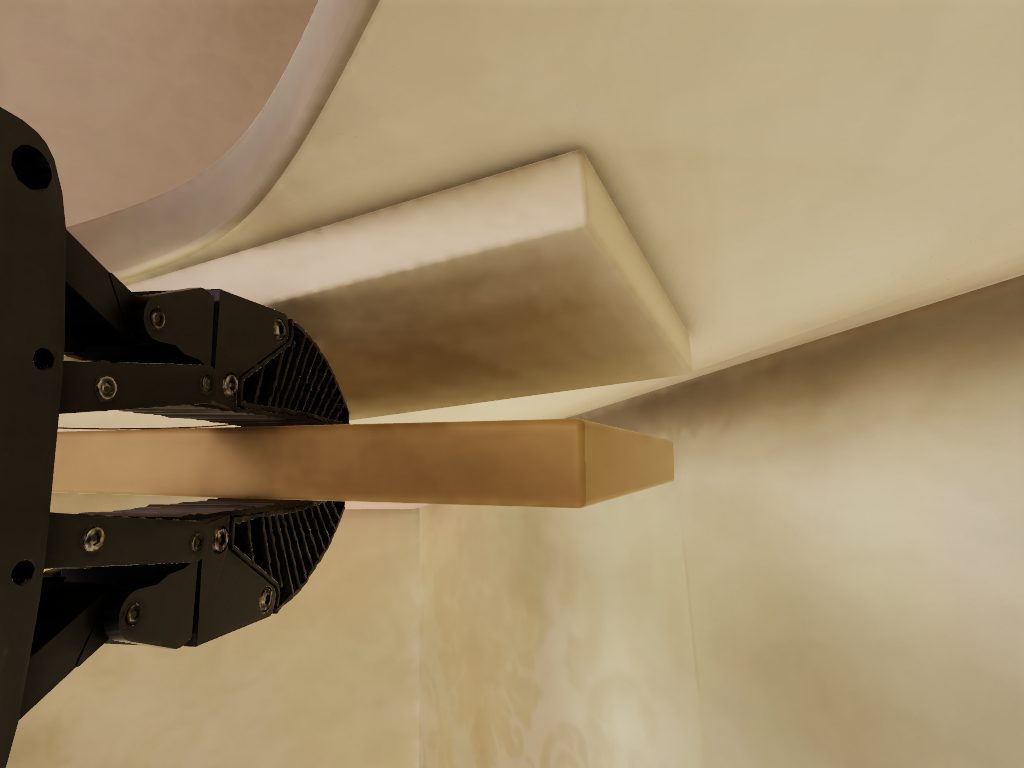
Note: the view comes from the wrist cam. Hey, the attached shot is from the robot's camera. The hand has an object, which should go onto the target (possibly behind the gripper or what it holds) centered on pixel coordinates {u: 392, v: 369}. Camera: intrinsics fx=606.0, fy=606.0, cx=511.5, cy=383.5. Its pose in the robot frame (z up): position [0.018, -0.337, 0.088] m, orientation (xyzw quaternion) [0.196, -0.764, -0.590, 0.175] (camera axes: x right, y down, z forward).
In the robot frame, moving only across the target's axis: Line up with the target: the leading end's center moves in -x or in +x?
-x
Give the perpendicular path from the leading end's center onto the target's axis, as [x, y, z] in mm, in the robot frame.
[-10.3, 5.8, 0.0]
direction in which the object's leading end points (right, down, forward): [0.00, -0.99, 0.12]
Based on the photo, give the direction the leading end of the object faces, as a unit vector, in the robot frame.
[0.03, -0.12, -0.99]
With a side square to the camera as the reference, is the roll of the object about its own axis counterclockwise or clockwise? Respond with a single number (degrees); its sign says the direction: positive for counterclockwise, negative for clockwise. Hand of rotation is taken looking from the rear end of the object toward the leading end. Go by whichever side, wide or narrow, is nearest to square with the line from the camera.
34
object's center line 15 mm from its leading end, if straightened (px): [370, 477]
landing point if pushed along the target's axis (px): [372, 363]
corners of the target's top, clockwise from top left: [22, 364], [588, 222], [694, 374], [318, 425]
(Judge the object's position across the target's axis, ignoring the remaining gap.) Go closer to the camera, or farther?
Farther.
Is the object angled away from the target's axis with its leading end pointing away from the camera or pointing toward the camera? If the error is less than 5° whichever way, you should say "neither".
toward
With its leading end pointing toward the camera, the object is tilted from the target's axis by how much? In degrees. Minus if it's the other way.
7
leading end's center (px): [371, 437]
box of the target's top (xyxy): [22, 222, 694, 425]
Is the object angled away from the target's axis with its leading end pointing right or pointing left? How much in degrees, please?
right, 1°
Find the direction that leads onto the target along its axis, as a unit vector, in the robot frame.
[0.00, 0.00, -1.00]
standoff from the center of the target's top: 29 mm
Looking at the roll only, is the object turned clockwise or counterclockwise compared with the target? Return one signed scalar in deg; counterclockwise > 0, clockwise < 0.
-3
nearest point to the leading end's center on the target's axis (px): [392, 440]
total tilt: 7°
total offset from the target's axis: 12 mm
